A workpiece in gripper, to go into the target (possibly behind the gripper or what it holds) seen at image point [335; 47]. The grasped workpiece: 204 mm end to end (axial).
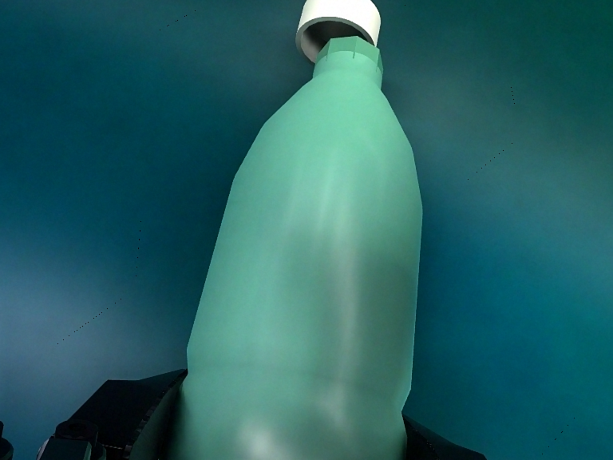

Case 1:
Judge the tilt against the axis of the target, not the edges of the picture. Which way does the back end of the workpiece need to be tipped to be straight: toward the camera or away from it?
The back end needs to be tipped away from the camera.
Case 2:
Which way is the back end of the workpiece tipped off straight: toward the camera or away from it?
The back end is tipped toward the camera.
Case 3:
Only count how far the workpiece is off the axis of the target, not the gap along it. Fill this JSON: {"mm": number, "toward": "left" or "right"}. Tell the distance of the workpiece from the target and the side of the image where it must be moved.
{"mm": 6.7, "toward": "left"}
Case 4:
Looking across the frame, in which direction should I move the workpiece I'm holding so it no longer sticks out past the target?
To the left.
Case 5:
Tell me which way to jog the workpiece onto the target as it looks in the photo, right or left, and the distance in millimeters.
Left, 6.7 millimeters
